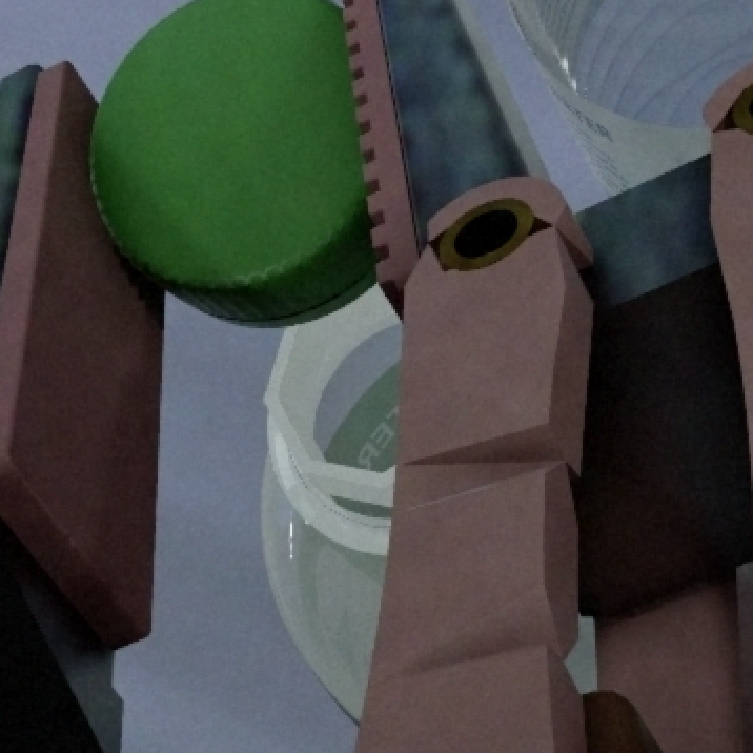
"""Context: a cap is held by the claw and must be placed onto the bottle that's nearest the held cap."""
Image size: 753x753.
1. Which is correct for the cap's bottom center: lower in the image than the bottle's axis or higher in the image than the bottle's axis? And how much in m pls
higher, 0.0087 m
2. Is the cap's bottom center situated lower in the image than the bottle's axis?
no
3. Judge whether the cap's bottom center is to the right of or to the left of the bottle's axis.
right
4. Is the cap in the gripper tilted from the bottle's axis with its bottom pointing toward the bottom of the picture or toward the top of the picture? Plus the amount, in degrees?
up, 7 degrees
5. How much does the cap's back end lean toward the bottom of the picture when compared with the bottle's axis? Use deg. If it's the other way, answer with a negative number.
7
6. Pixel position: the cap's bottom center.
(282, 173)
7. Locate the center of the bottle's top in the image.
(372, 374)
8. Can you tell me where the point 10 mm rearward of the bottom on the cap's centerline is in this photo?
(239, 136)
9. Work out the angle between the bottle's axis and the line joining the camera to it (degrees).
28 degrees
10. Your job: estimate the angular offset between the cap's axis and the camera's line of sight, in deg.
29 degrees
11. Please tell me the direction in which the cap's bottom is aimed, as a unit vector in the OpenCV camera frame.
[0.34, 0.36, 0.87]
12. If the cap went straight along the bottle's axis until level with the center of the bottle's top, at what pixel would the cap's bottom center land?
(385, 293)
